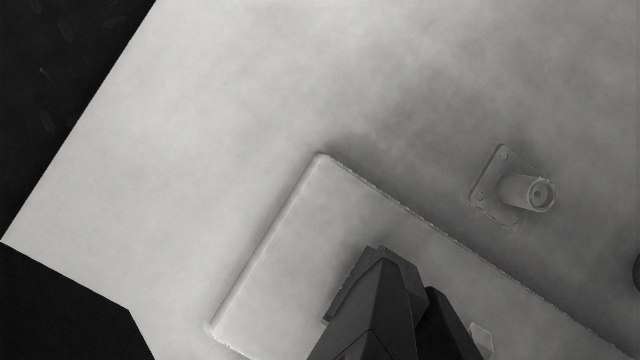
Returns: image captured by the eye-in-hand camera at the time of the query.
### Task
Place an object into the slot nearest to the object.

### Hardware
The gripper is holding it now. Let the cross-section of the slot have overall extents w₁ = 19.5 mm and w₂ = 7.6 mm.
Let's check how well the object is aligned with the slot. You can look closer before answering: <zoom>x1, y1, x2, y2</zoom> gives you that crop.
<zoom>240, 180, 420, 360</zoom>
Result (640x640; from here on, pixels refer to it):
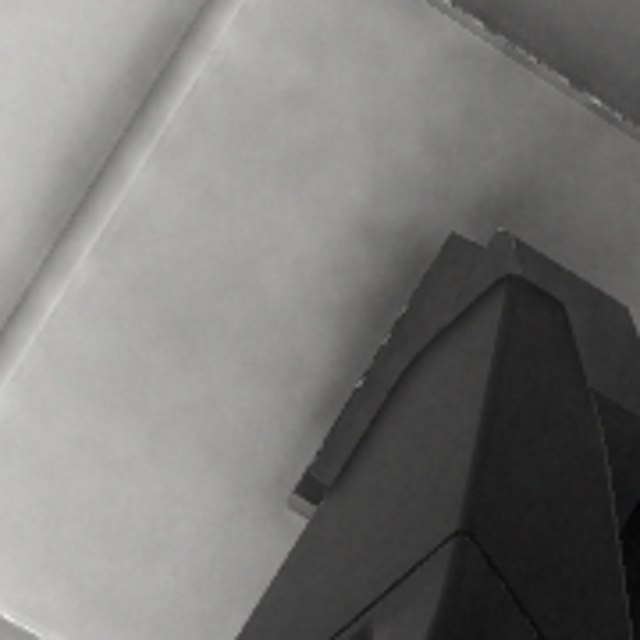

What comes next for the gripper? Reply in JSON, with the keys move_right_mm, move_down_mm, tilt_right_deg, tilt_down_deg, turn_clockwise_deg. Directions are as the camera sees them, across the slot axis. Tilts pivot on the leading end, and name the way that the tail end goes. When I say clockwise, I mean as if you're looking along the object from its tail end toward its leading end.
{"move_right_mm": 0.0, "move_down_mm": 2.9, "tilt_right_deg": 0, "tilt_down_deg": 0, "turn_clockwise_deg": 1}

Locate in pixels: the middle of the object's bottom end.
[419, 374]

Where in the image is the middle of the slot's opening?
[406, 406]

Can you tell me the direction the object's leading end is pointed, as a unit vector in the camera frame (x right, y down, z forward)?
[-0.30, -0.10, 0.95]

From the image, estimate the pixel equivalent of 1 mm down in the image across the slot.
14.4

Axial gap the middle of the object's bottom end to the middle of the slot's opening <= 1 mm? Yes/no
no

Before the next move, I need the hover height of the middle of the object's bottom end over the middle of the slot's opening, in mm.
2.7 mm

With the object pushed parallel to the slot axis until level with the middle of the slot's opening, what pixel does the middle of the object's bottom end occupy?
[405, 365]

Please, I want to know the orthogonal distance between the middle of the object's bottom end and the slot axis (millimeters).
2.9 mm
